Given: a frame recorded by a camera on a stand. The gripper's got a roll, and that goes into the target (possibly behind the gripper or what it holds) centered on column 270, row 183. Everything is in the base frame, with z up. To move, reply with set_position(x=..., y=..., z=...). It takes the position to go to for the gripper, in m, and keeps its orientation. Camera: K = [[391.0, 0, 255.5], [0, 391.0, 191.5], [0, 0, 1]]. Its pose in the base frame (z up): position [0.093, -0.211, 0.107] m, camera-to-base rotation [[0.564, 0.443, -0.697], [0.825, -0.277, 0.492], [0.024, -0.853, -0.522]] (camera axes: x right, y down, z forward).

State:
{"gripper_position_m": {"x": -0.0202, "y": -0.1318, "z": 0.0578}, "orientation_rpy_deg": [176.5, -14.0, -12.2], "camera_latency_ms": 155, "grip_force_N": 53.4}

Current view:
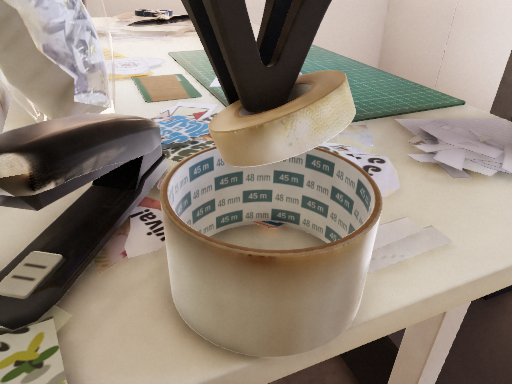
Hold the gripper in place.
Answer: set_position(x=-0.0202, y=-0.1318, z=0.0578)
